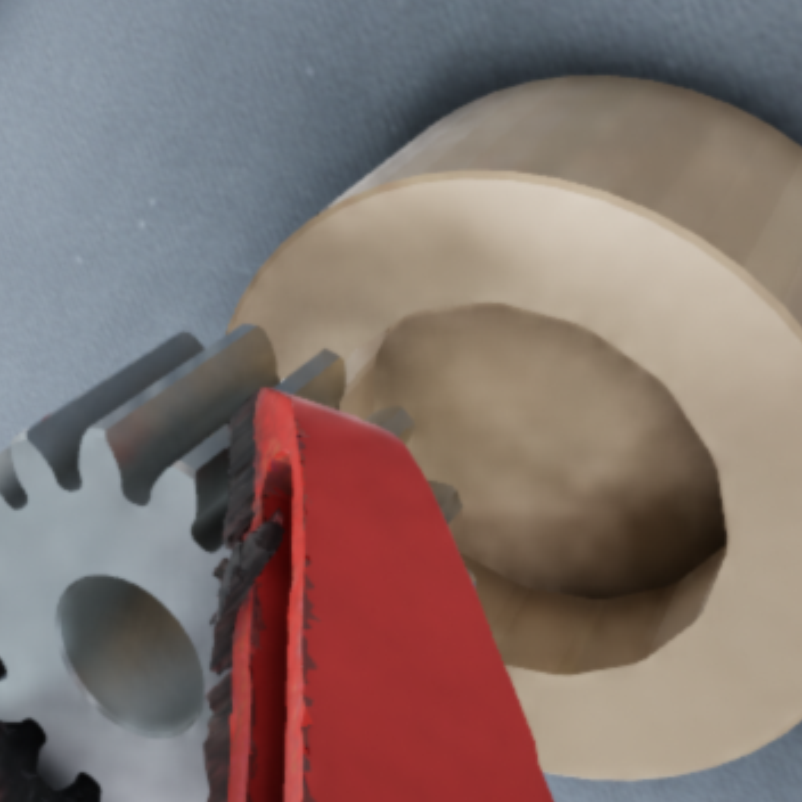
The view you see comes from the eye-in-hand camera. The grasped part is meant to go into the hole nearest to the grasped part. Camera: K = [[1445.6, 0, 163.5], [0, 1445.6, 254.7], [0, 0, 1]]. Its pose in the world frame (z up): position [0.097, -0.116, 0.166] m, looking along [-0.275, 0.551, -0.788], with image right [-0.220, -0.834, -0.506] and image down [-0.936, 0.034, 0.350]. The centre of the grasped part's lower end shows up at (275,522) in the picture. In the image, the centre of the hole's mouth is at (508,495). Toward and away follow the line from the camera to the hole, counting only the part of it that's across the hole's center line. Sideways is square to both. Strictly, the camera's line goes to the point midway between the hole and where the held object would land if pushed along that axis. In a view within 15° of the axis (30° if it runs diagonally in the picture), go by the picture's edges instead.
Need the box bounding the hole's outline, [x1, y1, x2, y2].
[320, 304, 727, 675]

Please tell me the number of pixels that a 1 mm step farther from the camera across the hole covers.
7.8

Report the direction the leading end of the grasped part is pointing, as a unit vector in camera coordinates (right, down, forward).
[0.56, -0.31, 0.77]

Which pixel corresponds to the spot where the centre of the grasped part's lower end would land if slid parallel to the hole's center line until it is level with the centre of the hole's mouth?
(355,433)

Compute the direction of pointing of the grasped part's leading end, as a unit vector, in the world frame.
[-0.04, -0.05, -1.00]

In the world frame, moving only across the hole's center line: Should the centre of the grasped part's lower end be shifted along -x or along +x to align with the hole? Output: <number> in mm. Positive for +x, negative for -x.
-6.5

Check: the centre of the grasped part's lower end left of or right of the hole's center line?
Left

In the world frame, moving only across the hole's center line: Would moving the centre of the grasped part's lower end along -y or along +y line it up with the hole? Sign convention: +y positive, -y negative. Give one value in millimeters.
-16.3

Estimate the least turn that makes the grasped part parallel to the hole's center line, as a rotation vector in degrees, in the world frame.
[3, -2, 0]
